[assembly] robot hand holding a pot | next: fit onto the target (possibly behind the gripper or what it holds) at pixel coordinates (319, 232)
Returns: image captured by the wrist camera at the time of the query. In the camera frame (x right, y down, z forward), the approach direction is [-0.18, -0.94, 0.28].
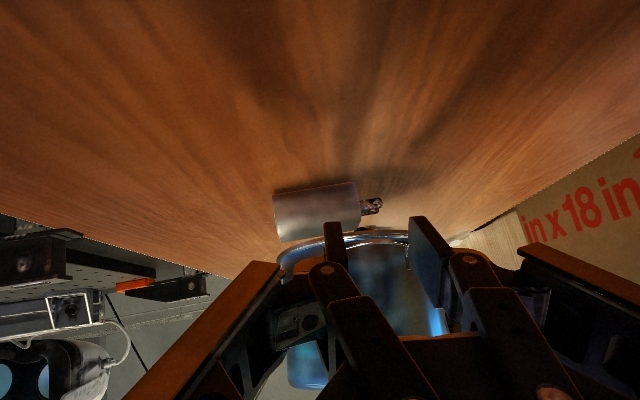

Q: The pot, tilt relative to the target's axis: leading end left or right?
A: right

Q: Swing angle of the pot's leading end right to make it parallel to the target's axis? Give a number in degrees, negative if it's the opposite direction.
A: -5

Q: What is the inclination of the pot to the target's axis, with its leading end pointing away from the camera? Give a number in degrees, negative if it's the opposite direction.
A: 6

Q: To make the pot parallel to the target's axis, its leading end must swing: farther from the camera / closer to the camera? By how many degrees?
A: closer, 6°

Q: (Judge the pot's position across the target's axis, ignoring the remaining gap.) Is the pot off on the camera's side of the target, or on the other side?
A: the other side
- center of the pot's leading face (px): (357, 253)
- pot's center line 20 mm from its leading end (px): (361, 287)
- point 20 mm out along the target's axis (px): (325, 267)
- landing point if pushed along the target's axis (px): (352, 229)
